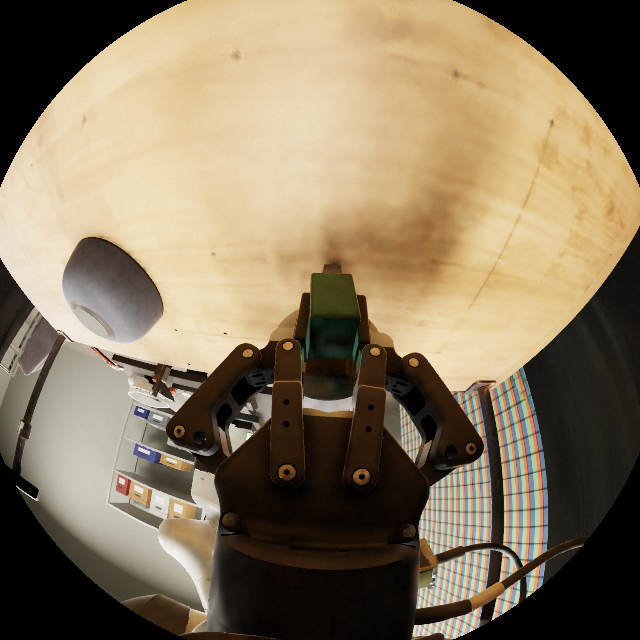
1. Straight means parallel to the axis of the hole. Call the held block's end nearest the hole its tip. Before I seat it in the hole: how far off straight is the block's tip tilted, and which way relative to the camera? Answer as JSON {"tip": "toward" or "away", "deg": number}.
{"tip": "toward", "deg": 5.5}

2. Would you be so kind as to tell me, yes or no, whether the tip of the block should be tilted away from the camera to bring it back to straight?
Yes

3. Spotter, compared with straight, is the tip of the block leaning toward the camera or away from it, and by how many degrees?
Toward the camera, 5.5°

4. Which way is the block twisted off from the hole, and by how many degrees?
Counterclockwise, 5.0°

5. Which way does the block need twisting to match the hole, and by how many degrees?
Clockwise, 5.0°

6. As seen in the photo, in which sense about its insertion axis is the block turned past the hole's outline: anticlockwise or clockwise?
anticlockwise

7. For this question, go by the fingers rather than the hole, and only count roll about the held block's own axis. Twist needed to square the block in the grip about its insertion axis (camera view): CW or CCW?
CW

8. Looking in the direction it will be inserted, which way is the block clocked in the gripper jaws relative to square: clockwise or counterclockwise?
Counterclockwise

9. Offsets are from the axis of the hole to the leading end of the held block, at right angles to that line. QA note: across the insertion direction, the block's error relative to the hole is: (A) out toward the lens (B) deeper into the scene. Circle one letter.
B

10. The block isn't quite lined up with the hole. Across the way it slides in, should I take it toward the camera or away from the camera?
toward

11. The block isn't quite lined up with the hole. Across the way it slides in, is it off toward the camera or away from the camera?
away
